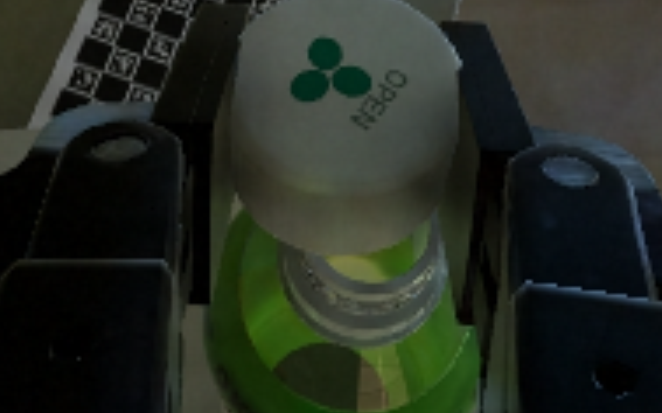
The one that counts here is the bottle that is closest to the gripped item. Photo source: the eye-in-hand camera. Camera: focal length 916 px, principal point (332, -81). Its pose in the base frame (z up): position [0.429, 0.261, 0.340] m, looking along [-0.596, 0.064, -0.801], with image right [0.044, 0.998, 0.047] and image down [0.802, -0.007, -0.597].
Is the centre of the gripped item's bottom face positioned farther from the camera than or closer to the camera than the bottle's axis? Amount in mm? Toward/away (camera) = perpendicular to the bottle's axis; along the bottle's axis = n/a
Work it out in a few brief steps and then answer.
Lower end at (338, 150), bottle at (370, 220)
Gap along the axis ≈ 41.2 mm
Pushed straight on, it lands at (326, 246)
Its miss has a component of 34.7 px closer to the camera
Scale that way ≈ 5.82 px/mm
Offset = 34.7 / 5.82 = 6.0 mm
So: closer, 6.0 mm
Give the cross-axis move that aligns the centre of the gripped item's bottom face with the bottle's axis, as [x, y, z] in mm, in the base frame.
[-4.2, 8.0, 0.0]
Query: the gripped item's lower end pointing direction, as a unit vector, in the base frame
[0.11, 0.00, -0.99]
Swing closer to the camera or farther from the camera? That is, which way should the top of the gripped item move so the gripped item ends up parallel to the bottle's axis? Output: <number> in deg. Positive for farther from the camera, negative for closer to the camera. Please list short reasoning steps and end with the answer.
If it were straight, the gripped item would be seen about 23° from end-on
It's seen about 29° from end-on
Its top leans 29 - 23 = 6° farther from the camera, so its lower end points closer to the camera
So: -6
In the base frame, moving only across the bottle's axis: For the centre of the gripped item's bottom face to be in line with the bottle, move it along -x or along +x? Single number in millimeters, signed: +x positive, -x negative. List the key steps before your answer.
Move right ≈ 6.7 mm, along [0.24, 0.97, 0.00]
Move farther from the camera ≈ 6.0 mm, along [-0.97, 0.24, 0.00]
x: 6.7 × 0.24 + 6.0 × -0.97 = -4.2 mm
So: -4.2
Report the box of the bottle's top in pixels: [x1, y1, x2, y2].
[299, 152, 441, 294]
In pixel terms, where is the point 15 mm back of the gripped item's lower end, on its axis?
(344, 89)
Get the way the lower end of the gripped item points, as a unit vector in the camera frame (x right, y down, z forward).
[-0.04, 0.68, 0.73]
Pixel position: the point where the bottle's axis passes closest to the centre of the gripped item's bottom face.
(395, 119)
